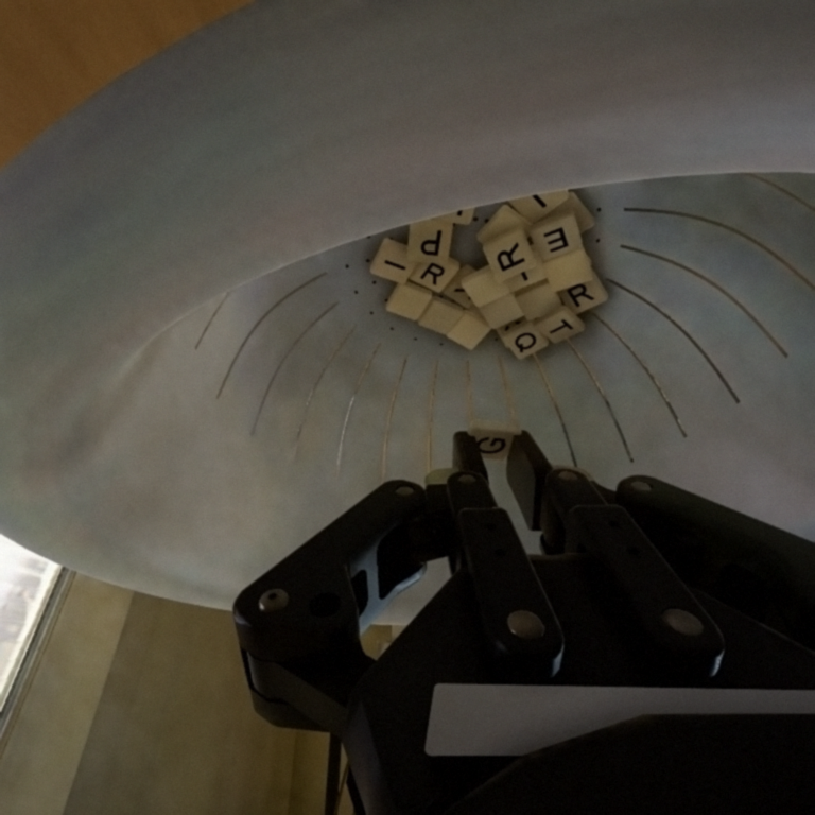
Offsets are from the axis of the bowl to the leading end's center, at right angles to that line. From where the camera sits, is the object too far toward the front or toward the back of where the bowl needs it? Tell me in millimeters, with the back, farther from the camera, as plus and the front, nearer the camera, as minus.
+12 mm
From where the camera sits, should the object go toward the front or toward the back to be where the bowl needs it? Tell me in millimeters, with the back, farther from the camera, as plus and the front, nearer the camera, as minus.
-12 mm
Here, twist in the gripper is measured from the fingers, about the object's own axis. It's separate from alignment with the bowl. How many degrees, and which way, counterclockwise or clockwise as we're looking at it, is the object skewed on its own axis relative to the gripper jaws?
12 degrees clockwise
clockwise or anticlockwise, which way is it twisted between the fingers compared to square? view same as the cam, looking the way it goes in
clockwise
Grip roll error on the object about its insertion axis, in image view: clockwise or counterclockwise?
clockwise
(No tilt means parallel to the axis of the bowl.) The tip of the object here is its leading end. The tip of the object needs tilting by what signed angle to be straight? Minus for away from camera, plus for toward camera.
+6°
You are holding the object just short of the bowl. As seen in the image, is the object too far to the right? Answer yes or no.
No
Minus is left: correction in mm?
2 mm
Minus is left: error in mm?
-2 mm
